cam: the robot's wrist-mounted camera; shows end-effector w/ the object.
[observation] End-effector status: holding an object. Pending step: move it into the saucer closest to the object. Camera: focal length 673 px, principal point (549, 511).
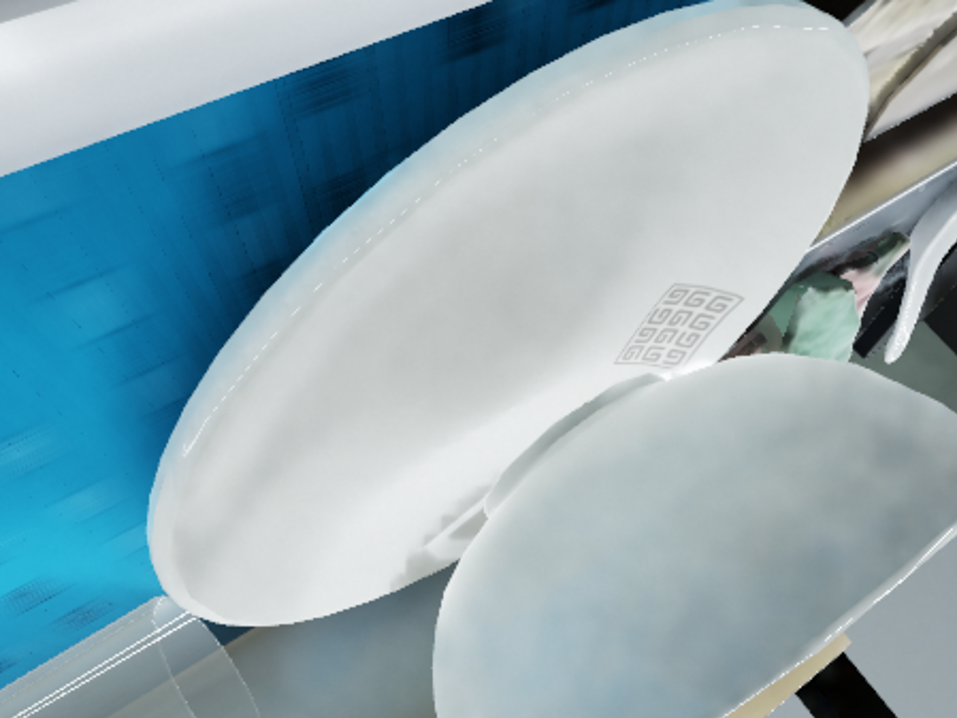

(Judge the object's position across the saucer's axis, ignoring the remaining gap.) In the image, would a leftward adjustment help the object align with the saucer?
No
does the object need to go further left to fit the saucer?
no
